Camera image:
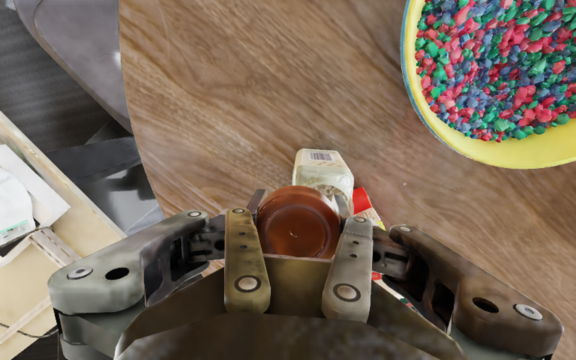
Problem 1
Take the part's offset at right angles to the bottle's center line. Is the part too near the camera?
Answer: Yes

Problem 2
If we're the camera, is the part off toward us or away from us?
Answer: toward us

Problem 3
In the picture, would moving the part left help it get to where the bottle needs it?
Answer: No

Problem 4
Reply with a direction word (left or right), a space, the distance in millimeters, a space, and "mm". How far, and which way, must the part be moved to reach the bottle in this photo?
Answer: right 16 mm
